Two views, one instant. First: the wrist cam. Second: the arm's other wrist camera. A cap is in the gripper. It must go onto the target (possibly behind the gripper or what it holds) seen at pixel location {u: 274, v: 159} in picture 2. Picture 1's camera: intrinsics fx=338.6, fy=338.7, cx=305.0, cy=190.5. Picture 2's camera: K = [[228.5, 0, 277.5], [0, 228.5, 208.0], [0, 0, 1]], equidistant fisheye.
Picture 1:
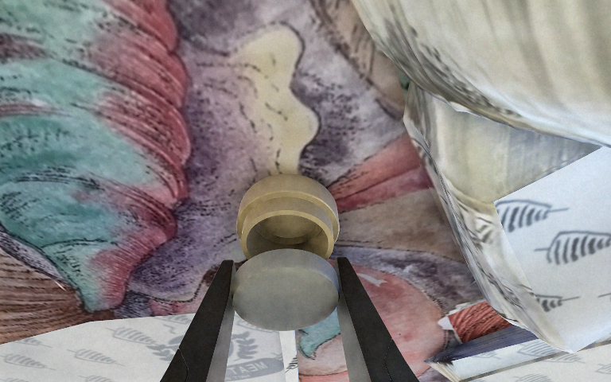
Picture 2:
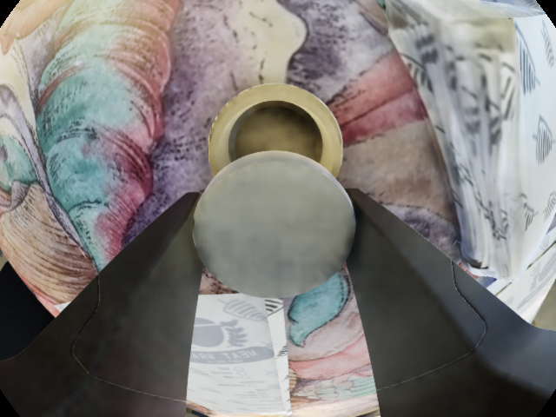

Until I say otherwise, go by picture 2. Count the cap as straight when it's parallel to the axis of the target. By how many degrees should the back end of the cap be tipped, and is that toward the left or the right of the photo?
3°, toward the left.
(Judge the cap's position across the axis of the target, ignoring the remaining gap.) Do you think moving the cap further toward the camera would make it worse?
No
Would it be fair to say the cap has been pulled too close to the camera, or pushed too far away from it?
pushed
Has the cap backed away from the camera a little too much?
Yes
